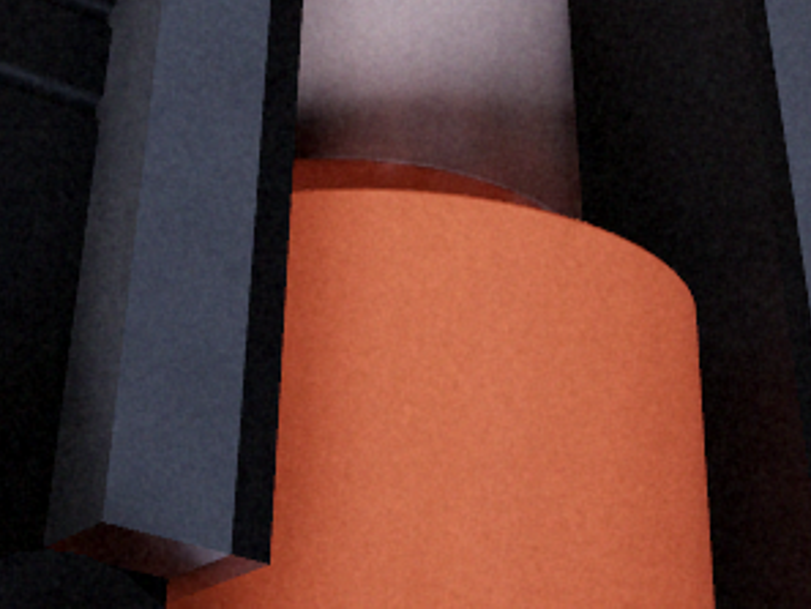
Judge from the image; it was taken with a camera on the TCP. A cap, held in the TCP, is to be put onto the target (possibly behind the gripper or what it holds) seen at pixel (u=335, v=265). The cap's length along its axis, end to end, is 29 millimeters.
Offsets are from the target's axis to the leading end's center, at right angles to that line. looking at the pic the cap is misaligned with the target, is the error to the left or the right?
to the right
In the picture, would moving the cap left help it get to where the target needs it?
Yes
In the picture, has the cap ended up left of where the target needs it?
No
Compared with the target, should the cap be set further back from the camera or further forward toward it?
Further back
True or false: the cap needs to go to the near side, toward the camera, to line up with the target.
False
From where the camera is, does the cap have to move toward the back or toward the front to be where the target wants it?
back
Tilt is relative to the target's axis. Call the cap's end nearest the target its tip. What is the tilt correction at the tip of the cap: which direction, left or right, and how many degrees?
Left, 2°
